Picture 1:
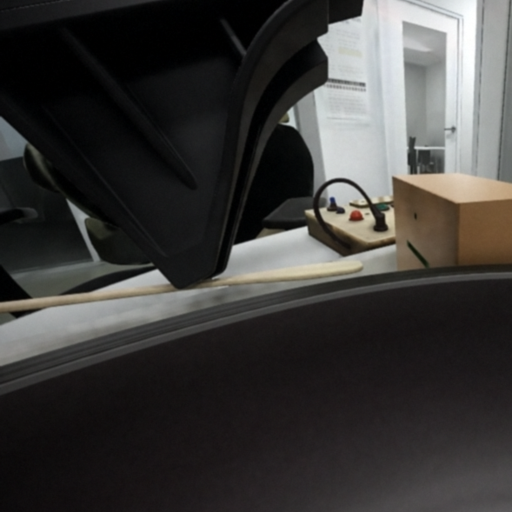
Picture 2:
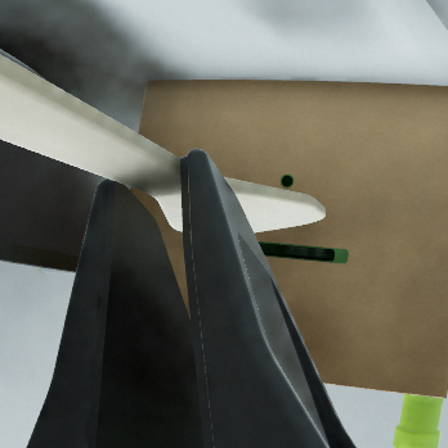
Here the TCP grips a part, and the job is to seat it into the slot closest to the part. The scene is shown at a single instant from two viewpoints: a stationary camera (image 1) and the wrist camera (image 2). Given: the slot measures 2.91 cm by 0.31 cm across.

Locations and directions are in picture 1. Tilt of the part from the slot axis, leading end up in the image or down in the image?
Down
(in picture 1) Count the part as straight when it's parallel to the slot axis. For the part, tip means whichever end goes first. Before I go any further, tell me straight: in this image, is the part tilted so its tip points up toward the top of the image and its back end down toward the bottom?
No
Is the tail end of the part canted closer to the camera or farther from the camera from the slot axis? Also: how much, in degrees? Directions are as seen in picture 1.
0°
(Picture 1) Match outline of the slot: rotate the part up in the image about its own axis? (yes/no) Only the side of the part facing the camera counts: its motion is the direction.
No
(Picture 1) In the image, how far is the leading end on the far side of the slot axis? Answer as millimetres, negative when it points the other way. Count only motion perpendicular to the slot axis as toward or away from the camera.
4.0
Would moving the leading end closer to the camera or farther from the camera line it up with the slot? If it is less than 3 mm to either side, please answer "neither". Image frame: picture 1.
Closer
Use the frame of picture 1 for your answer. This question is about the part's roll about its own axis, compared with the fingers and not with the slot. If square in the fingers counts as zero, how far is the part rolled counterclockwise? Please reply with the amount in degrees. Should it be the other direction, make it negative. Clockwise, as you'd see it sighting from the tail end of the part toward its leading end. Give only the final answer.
-7
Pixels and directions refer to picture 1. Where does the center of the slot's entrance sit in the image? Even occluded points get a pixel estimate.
(416, 253)
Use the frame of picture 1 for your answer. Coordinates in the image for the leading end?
(362, 265)
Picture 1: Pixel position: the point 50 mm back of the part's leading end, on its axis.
(233, 280)
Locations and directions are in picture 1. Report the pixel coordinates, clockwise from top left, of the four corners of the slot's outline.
(408, 241), (426, 261), (426, 267), (408, 246)
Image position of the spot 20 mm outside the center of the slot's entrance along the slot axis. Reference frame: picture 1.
(374, 259)
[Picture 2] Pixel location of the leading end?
(268, 225)
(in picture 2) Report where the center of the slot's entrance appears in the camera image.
(279, 250)
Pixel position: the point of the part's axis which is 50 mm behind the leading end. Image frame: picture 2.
(189, 188)
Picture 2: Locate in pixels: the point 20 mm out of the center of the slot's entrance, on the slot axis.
(260, 241)
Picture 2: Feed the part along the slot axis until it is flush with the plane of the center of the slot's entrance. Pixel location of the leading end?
(292, 239)
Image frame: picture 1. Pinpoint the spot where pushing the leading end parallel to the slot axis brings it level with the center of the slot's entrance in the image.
(415, 257)
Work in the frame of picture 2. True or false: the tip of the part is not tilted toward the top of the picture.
False
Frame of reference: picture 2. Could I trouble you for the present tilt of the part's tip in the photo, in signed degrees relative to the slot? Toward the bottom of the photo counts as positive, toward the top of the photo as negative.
-2°
